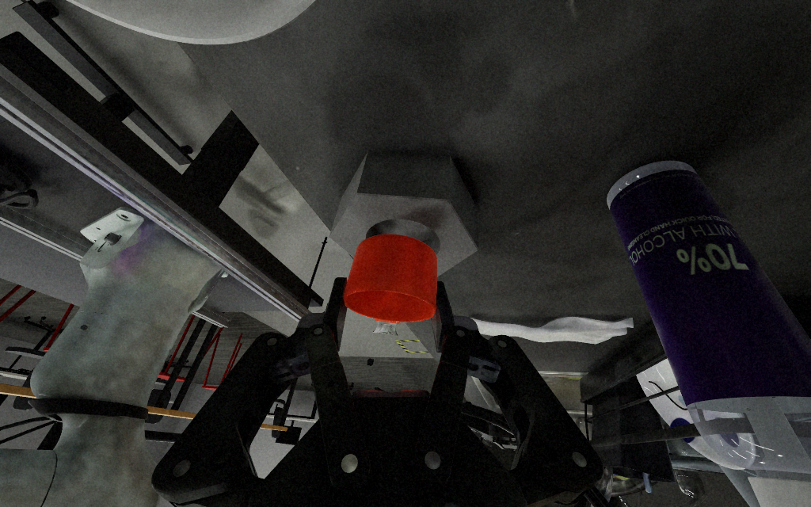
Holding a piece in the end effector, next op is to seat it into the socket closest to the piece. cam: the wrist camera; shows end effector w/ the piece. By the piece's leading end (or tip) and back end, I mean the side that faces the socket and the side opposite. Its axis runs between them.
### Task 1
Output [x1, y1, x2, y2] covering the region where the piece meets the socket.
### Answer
[290, 130, 500, 340]
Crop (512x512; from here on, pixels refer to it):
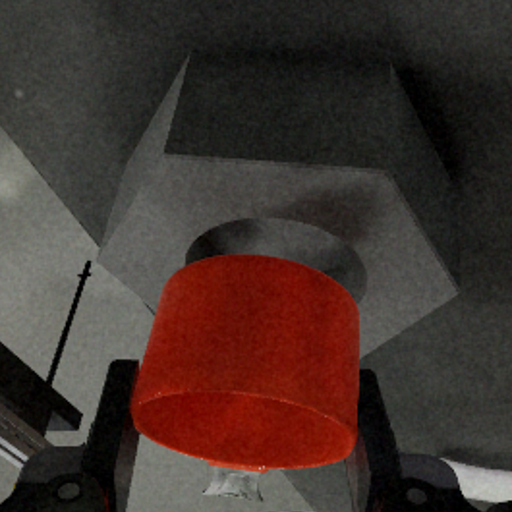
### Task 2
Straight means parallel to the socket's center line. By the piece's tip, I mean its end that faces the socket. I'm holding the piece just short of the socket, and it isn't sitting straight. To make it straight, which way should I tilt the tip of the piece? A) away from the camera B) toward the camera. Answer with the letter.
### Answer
A
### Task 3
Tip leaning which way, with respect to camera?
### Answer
Toward the camera.
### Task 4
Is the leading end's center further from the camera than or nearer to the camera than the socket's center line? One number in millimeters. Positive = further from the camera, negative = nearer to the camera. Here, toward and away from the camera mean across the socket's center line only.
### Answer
-17
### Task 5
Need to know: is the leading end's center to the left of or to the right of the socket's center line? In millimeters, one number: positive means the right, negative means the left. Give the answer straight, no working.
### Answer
-3
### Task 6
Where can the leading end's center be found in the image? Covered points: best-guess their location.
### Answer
[261, 303]
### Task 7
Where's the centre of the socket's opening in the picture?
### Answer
[275, 278]
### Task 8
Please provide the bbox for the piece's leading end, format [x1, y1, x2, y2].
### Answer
[165, 249, 357, 346]
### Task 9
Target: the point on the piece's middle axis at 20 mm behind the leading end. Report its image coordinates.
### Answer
[251, 375]
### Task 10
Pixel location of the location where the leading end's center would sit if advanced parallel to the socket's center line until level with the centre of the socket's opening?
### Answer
[270, 240]
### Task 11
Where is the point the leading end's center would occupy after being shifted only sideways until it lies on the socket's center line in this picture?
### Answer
[267, 339]
